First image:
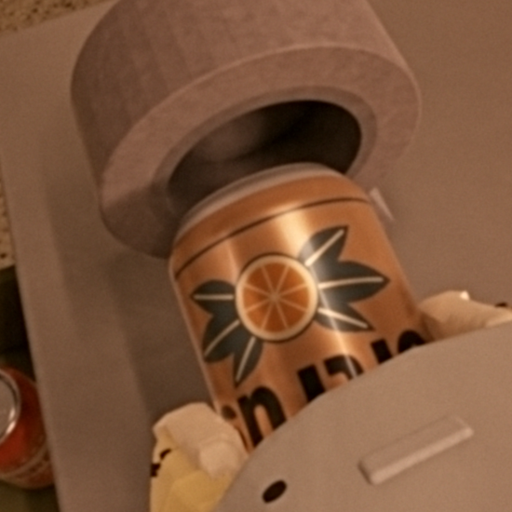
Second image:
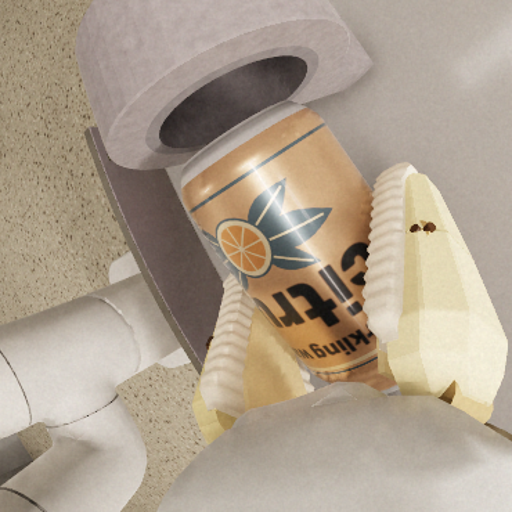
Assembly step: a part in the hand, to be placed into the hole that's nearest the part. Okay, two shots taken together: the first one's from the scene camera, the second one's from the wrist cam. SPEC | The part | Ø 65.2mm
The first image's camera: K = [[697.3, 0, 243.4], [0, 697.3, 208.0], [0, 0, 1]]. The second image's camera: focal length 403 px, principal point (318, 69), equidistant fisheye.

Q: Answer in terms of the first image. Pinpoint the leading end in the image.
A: (256, 205)
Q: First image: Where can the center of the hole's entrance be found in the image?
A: (266, 172)
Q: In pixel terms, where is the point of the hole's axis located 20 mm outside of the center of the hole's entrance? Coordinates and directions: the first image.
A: (288, 222)
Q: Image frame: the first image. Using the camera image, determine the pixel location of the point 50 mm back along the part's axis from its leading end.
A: (317, 355)
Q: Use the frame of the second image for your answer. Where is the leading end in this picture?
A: (235, 135)
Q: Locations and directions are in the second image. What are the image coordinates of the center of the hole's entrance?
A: (235, 106)
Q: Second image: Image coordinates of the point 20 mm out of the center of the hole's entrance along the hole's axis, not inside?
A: (259, 149)
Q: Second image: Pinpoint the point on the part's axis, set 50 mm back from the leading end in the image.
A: (306, 238)
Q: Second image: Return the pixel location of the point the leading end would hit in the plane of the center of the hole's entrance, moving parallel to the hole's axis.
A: (225, 116)
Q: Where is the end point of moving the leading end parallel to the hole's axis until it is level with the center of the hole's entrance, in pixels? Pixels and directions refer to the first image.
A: (246, 182)
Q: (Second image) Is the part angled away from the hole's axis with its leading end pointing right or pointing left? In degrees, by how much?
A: Left, 5 degrees
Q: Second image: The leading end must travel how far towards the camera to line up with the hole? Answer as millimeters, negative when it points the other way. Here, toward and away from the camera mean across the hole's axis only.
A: +4.7
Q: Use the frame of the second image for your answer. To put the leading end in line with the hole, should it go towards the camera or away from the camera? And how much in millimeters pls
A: Towards, 4.7 mm
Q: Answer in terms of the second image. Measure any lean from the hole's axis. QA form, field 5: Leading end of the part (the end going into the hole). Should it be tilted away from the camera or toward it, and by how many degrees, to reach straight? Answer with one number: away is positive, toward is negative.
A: 9°
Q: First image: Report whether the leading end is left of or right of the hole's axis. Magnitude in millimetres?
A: Left, 7.1 mm
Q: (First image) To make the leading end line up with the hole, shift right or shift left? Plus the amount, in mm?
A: Right, 7.1 mm
